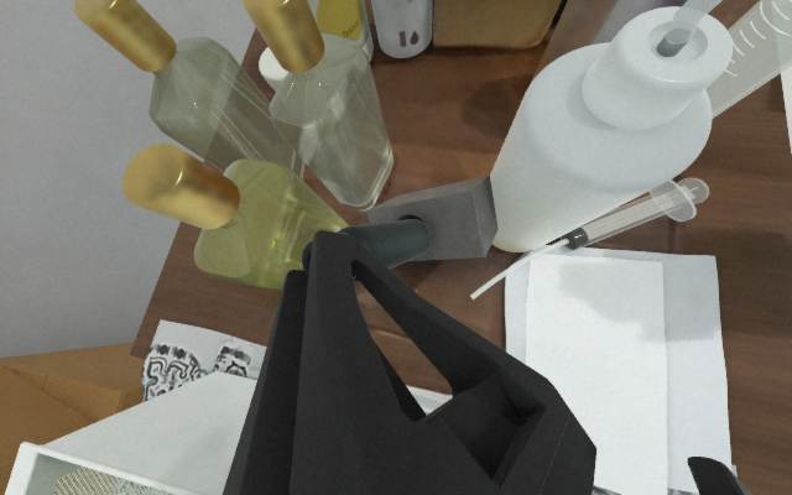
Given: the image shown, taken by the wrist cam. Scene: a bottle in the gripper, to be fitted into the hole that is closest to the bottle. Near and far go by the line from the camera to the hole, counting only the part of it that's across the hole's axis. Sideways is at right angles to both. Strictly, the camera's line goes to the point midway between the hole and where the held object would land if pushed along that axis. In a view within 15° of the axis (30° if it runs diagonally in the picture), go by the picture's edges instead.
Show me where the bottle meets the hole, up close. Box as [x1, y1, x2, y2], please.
[370, 190, 500, 320]
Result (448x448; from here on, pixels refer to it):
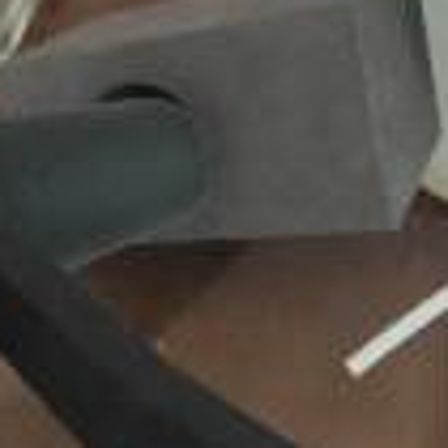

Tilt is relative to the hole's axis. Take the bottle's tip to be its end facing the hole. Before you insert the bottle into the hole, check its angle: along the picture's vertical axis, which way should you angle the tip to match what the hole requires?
Up
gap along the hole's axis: 3 mm
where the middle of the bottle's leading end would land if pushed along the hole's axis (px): [159, 158]

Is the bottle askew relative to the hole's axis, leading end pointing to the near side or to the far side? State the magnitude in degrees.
far side, 9°

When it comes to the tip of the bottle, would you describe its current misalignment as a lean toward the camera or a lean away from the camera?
Away

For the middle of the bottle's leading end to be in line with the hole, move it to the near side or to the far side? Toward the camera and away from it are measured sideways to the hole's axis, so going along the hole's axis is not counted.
far side

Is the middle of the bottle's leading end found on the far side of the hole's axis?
no
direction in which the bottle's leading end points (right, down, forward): [0.49, -0.14, 0.86]
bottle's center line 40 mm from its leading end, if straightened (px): [40, 259]
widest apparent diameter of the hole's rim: 135 px
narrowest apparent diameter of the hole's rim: 114 px
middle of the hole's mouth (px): [141, 148]
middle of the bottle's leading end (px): [154, 163]
